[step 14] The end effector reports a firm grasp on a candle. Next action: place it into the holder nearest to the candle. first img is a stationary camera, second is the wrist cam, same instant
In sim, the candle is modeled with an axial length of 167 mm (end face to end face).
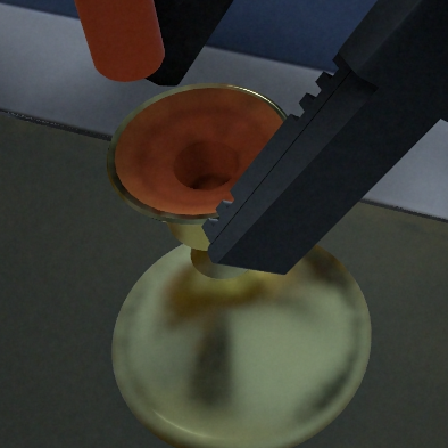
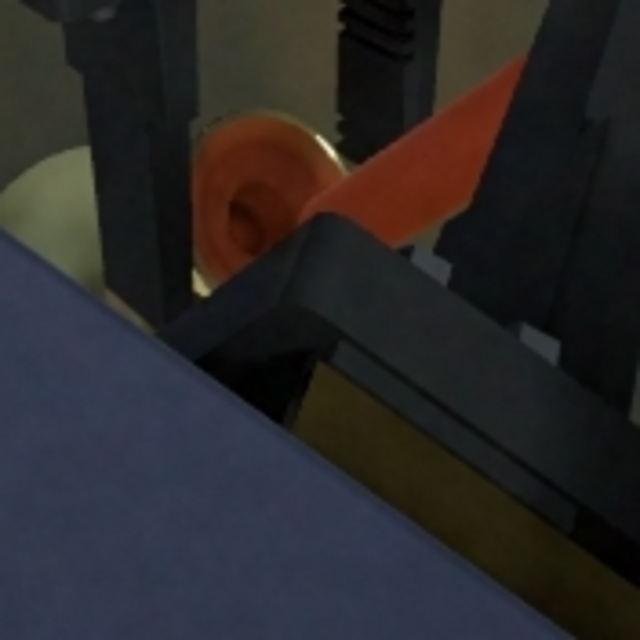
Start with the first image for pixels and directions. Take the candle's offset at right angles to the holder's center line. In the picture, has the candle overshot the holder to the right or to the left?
It has overshot to the left.

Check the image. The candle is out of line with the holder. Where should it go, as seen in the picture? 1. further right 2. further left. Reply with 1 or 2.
1

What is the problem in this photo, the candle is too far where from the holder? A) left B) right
A

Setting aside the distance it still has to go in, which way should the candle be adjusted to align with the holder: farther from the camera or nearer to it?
Nearer

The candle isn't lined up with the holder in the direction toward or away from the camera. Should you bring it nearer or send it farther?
Nearer

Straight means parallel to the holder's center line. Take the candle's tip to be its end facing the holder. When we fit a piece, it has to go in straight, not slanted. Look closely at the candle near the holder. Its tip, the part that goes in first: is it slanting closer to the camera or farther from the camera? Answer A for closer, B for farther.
A
